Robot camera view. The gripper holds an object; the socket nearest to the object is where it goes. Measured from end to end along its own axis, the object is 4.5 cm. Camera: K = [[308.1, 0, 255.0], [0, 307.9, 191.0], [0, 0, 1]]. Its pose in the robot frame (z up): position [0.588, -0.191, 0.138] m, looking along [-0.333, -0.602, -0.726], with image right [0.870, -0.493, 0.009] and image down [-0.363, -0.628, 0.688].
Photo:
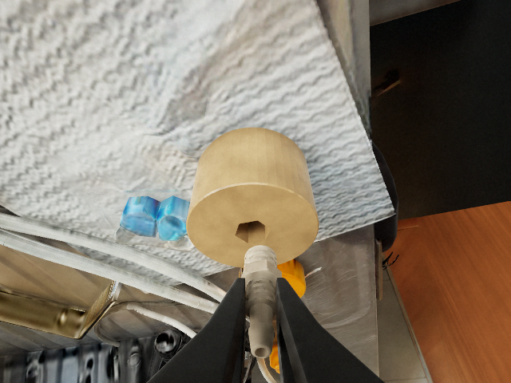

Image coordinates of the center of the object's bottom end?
(260, 257)
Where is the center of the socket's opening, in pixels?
(252, 232)
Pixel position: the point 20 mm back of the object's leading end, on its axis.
(260, 291)
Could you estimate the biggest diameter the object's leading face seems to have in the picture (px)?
32
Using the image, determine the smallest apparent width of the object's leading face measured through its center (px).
25
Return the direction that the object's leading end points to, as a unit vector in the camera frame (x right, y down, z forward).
[0.01, -0.43, 0.90]
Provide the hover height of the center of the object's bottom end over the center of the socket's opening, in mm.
17.8
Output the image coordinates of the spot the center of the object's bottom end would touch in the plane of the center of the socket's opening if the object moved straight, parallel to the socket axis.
(259, 225)
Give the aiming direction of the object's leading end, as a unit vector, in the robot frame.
[-0.14, -0.27, -0.95]
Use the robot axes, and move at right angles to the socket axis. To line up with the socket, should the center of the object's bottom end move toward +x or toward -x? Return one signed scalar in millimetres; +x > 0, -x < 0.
-5.5
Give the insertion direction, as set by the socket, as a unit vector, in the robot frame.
[0.00, 0.00, -1.00]
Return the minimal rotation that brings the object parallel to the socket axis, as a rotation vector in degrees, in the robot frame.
[16, -8, 0]
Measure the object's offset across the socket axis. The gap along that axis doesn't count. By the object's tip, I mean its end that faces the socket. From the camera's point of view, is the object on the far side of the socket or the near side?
The near side
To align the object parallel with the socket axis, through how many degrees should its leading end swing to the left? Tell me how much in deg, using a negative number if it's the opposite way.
1
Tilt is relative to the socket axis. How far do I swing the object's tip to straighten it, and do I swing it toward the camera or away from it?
18°, toward the camera
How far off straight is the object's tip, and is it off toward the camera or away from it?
18°, away from the camera
